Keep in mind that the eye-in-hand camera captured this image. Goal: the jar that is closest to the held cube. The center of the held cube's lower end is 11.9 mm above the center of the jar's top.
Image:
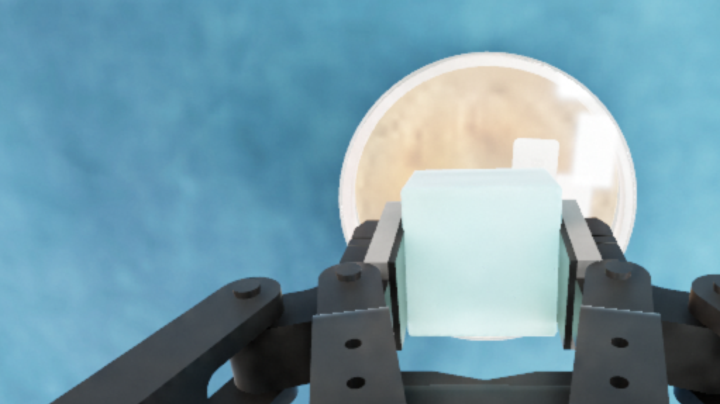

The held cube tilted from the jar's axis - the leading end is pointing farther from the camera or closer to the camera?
farther

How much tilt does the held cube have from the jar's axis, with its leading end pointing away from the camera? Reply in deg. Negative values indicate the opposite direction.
+4

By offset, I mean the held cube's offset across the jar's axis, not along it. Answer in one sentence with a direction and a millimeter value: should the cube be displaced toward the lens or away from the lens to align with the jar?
It should be displaced 4 mm toward the lens.

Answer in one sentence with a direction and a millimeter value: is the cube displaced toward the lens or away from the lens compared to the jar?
It is displaced 4 mm away from the lens.

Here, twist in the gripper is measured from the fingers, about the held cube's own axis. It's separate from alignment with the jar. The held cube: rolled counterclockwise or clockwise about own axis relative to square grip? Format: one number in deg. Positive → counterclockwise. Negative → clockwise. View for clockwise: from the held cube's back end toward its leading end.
0
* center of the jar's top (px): [486, 208]
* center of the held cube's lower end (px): [480, 233]
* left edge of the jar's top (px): [339, 213]
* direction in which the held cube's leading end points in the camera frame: [0.04, -0.26, 0.97]
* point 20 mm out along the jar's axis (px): [486, 228]
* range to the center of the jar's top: 17.8 cm
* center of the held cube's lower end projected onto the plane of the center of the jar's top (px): [480, 221]
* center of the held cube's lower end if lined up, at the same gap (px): [486, 219]
